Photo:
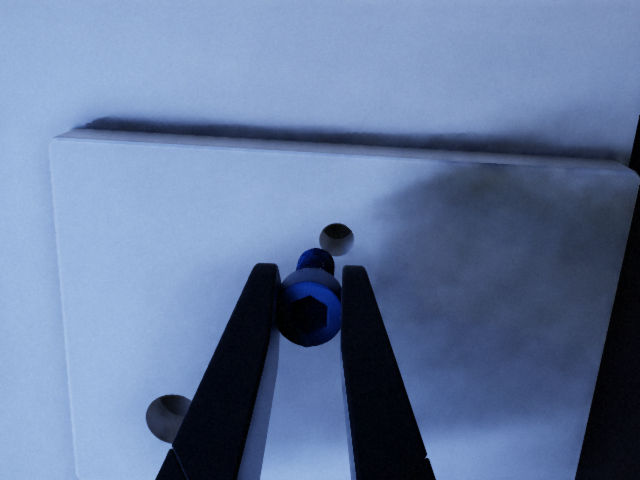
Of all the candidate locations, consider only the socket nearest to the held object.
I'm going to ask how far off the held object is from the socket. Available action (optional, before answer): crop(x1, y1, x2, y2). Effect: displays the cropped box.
crop(220, 120, 430, 330)
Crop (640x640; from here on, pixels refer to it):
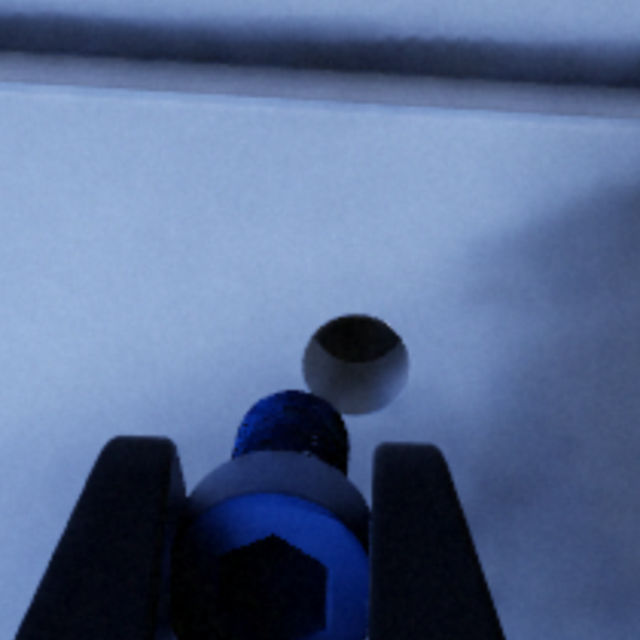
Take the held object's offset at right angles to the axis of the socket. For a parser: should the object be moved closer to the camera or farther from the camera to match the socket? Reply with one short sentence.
It should be moved farther from the camera.
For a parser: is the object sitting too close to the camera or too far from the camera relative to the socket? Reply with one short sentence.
It is too close to the camera.
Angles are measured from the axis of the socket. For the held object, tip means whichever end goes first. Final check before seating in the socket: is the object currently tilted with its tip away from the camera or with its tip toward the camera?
It is tilted with its tip 3° away from the camera.
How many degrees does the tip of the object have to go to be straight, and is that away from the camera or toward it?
3°, toward the camera
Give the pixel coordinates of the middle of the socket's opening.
[356, 365]
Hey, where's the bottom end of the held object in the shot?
[293, 441]
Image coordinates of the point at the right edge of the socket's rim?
[409, 369]
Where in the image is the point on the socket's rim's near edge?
[360, 315]
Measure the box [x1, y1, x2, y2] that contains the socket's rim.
[304, 316, 408, 415]
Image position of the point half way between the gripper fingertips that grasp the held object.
[259, 462]
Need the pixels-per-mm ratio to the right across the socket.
11.6
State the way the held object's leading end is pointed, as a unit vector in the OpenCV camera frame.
[0.04, -0.28, 0.96]
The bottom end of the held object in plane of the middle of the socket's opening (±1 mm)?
no
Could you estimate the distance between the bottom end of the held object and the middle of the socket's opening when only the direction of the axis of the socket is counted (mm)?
28.3 mm
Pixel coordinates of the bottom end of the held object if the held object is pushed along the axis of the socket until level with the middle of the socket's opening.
[306, 322]
